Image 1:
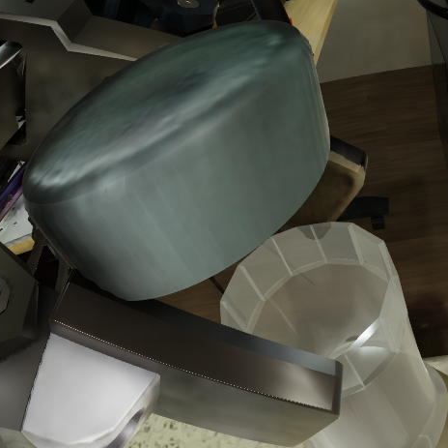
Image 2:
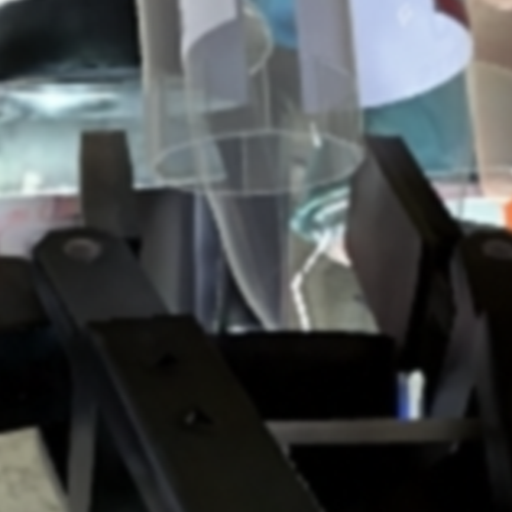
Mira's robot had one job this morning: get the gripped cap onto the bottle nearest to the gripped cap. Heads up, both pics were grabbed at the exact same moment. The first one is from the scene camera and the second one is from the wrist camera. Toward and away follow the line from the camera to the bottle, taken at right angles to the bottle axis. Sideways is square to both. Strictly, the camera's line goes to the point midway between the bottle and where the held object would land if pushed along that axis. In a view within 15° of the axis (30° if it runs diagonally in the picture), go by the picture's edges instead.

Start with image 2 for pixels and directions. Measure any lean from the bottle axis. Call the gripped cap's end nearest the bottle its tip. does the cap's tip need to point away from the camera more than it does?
yes
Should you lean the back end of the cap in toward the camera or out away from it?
toward
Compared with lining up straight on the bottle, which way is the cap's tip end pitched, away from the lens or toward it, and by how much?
Toward the lens, 2°
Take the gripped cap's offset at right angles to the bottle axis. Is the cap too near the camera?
Yes
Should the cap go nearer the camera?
No
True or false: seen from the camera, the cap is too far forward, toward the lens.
True
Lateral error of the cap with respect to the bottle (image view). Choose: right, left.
Left
